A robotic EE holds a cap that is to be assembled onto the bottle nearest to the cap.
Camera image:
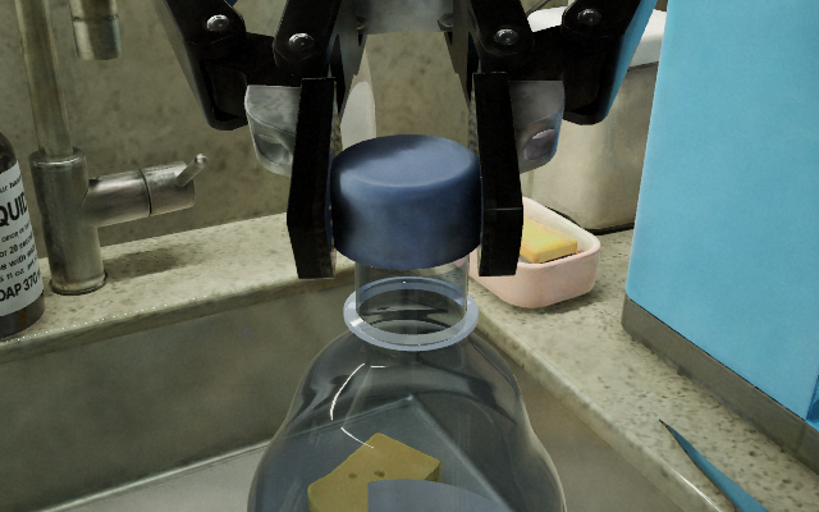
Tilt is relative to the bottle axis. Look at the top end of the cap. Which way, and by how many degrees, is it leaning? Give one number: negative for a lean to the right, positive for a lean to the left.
+2°
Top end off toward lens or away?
toward
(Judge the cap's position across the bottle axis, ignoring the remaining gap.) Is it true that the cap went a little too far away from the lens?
No
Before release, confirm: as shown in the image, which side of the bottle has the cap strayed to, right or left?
Left
